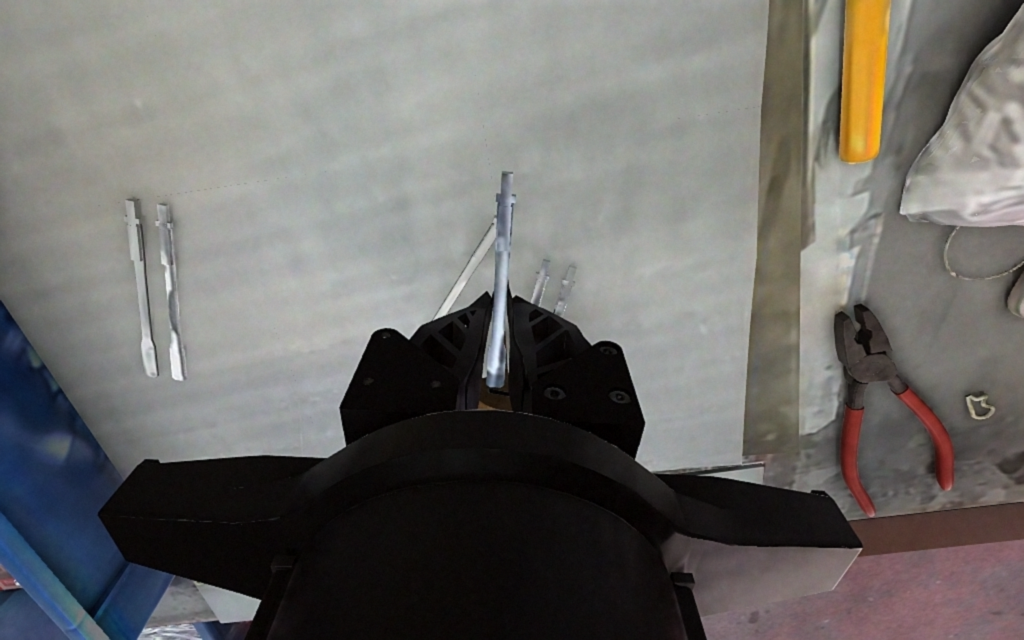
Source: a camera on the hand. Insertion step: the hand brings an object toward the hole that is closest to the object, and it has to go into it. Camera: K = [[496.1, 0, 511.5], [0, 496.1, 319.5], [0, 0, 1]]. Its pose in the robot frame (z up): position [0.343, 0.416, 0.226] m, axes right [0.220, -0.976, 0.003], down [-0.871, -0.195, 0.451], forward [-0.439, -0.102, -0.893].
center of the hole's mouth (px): (500, 392)
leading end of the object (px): (495, 386)
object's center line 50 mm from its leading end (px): (500, 285)
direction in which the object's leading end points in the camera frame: [-0.06, 0.85, 0.53]
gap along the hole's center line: 2.7 mm
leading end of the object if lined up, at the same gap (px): (501, 387)
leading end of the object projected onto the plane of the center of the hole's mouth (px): (493, 392)
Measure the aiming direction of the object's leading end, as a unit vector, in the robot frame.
[-0.98, -0.16, -0.09]
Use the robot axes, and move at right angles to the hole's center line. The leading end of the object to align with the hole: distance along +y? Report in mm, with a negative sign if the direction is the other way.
-2.8
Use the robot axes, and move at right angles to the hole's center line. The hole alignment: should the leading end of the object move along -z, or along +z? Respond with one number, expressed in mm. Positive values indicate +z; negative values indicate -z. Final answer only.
-0.3
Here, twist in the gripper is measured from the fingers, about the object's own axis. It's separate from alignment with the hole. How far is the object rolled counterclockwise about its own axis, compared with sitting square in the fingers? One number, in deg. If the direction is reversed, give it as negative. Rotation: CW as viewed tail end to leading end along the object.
0
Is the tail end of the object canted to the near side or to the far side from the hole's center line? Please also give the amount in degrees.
near side, 6°
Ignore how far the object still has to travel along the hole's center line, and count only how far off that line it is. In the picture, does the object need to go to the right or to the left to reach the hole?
It needs to go to the right.
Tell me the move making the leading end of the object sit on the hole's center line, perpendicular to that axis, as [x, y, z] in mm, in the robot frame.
[0.0, -2.8, -0.3]
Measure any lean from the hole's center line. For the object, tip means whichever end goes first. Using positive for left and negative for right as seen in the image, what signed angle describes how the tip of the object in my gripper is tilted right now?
-8°
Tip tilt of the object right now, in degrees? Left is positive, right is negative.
-8°
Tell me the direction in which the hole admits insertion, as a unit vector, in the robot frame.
[-1.00, 0.00, 0.00]
